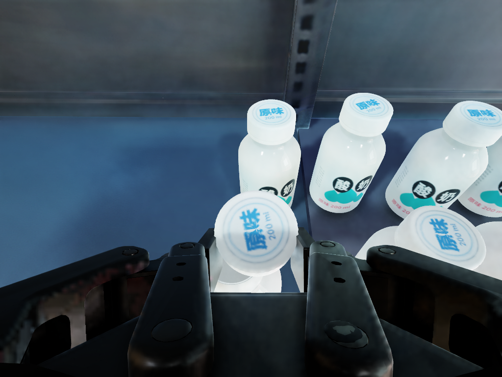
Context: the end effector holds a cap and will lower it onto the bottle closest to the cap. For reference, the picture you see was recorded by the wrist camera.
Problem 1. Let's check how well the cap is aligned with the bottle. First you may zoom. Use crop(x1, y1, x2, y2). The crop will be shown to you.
crop(170, 150, 350, 330)
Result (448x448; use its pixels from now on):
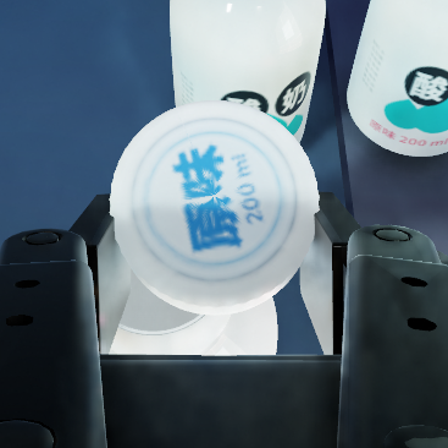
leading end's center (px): (214, 214)
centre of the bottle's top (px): (156, 260)
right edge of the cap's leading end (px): (309, 206)
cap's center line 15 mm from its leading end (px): (214, 198)
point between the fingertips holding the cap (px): (215, 238)
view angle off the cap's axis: 12 degrees
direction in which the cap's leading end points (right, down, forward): [0.02, 0.38, 0.93]
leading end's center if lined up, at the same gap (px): (153, 243)
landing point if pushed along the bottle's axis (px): (214, 232)
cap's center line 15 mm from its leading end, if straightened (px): (214, 178)

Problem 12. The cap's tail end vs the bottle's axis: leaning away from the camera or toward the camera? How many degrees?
toward, 15 degrees

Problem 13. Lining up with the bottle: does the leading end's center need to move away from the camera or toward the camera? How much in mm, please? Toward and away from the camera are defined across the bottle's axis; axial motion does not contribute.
toward, 5.3 mm

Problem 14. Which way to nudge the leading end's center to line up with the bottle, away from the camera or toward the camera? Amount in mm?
toward, 5.3 mm

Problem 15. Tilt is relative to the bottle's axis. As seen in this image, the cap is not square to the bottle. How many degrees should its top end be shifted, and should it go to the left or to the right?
2 degrees, to the right

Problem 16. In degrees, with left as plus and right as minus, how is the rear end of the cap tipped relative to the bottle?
+2°
